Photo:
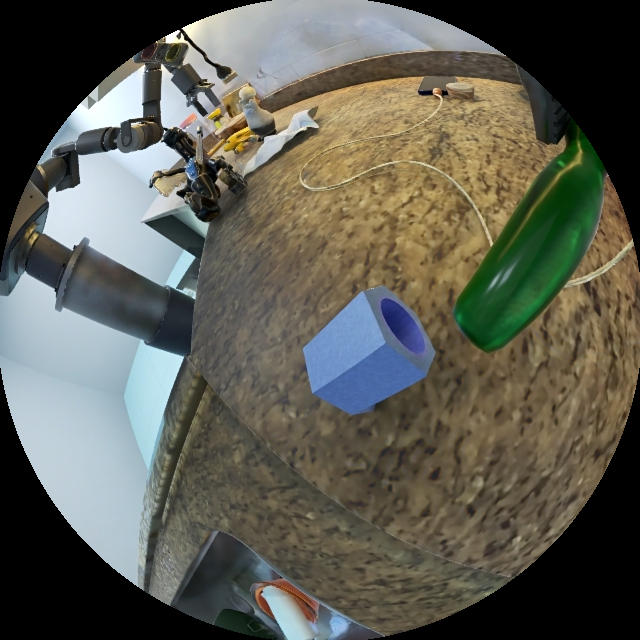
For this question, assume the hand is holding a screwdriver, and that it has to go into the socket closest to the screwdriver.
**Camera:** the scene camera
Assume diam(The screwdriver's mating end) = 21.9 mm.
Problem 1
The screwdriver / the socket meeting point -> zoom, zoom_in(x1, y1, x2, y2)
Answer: zoom_in(320, 200, 640, 520)
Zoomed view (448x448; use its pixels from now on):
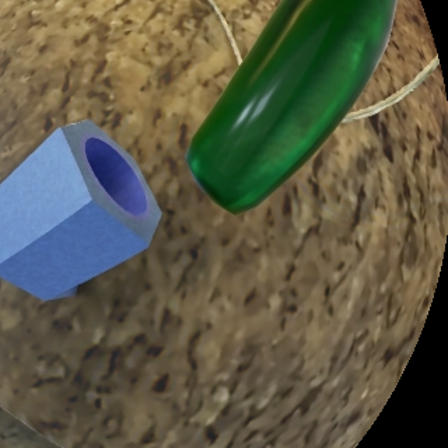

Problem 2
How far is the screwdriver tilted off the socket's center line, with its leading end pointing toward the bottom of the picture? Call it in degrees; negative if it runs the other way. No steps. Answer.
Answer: 9

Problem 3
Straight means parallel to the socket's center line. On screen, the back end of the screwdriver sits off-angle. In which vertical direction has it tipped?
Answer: Up

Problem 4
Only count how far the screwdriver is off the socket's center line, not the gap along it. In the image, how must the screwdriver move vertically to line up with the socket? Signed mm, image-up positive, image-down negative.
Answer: +14.9 mm

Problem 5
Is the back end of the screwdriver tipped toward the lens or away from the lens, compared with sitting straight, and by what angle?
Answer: Away from the lens, 3°

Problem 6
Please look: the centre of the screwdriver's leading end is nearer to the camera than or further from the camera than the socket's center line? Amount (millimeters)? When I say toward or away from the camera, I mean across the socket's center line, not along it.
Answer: nearer, 11.5 mm

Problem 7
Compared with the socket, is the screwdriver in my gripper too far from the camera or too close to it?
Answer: It's too close to the camera.
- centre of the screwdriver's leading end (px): (206, 191)
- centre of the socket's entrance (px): (117, 174)
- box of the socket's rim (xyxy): [84, 137, 146, 215]
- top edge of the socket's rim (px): (91, 137)
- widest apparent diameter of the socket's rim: 94 px
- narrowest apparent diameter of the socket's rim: 34 px
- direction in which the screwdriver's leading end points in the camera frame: [-0.51, 0.70, 0.50]
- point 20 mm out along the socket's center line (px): (178, 125)
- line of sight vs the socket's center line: 69°
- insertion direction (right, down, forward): [-0.56, 0.58, 0.60]
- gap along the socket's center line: 18.6 mm
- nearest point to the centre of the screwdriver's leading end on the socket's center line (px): (173, 129)
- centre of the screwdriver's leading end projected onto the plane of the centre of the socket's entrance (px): (136, 237)
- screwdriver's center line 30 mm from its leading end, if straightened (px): (319, 96)
